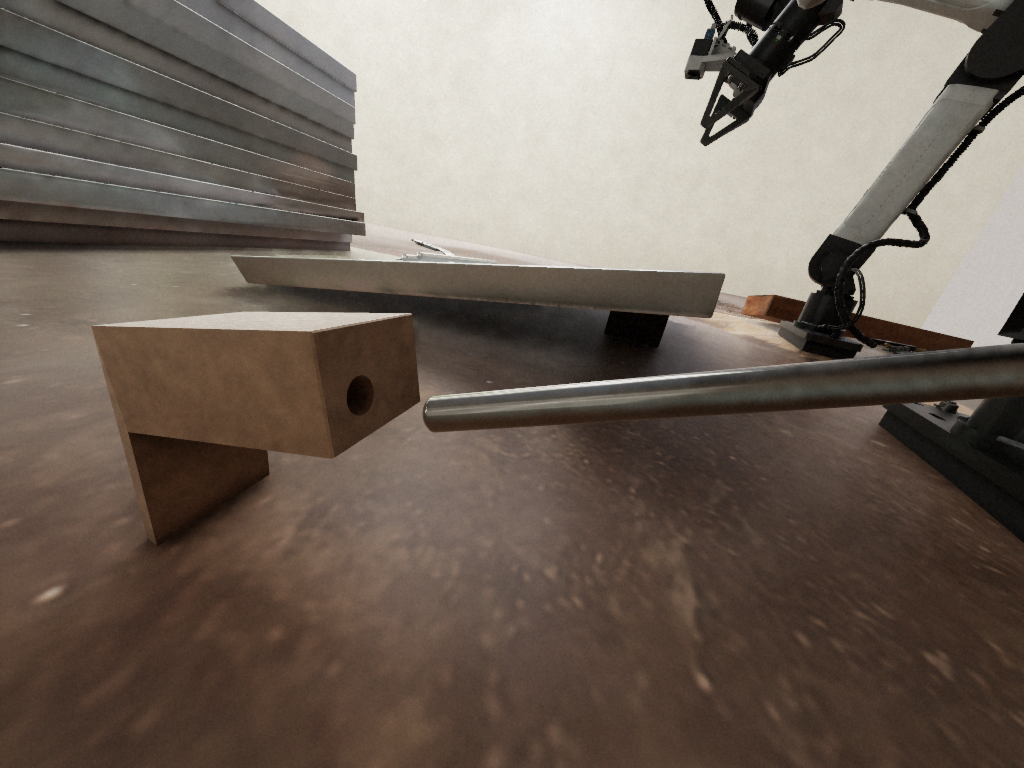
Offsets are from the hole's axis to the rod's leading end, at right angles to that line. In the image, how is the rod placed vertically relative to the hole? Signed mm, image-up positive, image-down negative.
-3 mm
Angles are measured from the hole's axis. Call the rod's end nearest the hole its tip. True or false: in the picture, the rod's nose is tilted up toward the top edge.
False
